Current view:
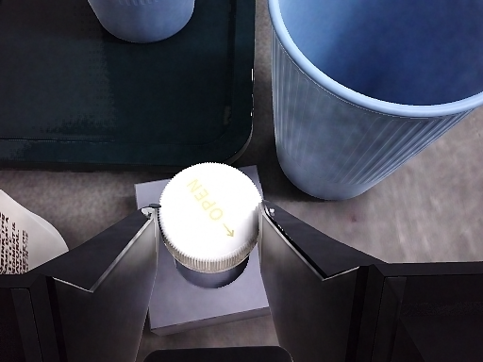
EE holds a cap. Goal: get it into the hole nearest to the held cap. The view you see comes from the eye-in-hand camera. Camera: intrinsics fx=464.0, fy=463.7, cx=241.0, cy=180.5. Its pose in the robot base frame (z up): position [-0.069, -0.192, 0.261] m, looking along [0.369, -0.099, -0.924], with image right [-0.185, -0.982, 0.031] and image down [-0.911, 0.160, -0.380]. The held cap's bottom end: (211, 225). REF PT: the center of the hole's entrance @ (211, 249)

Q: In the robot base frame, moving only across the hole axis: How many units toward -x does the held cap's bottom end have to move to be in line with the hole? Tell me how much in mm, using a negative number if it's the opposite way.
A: -4.4

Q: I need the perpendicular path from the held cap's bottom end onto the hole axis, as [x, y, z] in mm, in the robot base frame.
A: [4.4, 0.6, 0.0]

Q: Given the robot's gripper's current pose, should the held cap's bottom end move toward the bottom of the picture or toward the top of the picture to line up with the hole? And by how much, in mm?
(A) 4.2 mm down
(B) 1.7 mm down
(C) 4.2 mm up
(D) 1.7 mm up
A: C

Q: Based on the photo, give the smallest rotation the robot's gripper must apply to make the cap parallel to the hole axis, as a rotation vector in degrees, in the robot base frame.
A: [-1, 0, 0]

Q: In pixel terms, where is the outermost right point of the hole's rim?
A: (249, 249)

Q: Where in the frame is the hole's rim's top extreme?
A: (212, 212)

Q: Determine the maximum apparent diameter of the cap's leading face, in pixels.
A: 97 px

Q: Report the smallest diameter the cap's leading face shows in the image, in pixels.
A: 92 px

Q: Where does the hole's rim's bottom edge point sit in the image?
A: (210, 288)

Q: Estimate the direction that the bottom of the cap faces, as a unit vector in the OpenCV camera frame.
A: [-0.05, 0.38, 0.92]

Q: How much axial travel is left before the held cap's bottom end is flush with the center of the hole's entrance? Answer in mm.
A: Unclear from nearly end-on: probably 30 to 51 mm. A look from the side would settle it.

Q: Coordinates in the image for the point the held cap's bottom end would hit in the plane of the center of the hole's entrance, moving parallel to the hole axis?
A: (214, 259)

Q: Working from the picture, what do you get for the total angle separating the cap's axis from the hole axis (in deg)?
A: 1°
